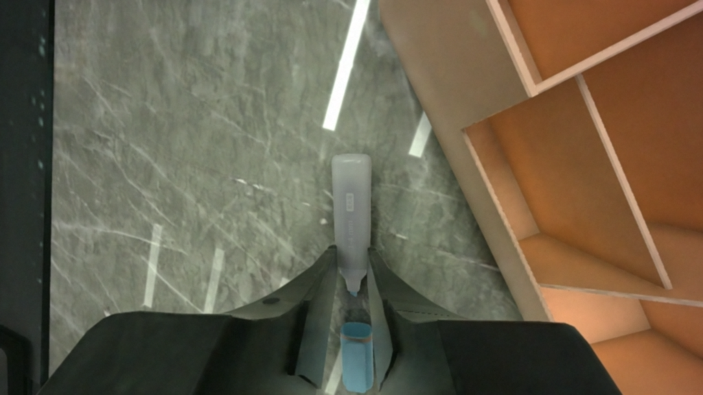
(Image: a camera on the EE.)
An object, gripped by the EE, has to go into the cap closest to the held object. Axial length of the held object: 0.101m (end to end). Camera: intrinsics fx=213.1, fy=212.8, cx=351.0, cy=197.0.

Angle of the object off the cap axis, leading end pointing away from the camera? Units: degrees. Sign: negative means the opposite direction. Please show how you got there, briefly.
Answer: If it were straight, the object would be seen about 57° from end-on
It's seen about 47° from end-on
Its rear end leans 57 - 47 = 10° toward the camera, so its leading end points away from the camera
Final answer: 10
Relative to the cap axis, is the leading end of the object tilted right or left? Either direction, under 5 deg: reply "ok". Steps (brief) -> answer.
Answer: Leading end at (354, 295)
50 mm back along its center line: (353, 234)
If it were straight, that would be at (352, 229)
The difference has a component of 1.4 px right
At about 1.48 px/mm, that's 1.4 / 1.48 = 0.9 mm
Its rear end leans asin(0.9 / 50) = 1° that way, so its leading end points left
Final answer: ok
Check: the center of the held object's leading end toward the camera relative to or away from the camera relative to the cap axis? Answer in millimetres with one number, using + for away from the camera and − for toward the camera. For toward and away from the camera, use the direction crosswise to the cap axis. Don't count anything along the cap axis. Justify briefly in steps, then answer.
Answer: Leading end at (354, 295), cap at (356, 329)
Gap along the axis ≈ 25.7 mm
Pushed straight in, it lands at (355, 327)
Its miss has a component of 2.3 px away from the camera
Scale that way ≈ 1.02 px/mm
Offset = 2.3 / 1.02 = 2.3 mm
Final answer: 2.3
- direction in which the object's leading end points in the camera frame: [0.02, 0.95, 0.31]
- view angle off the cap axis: 50 deg
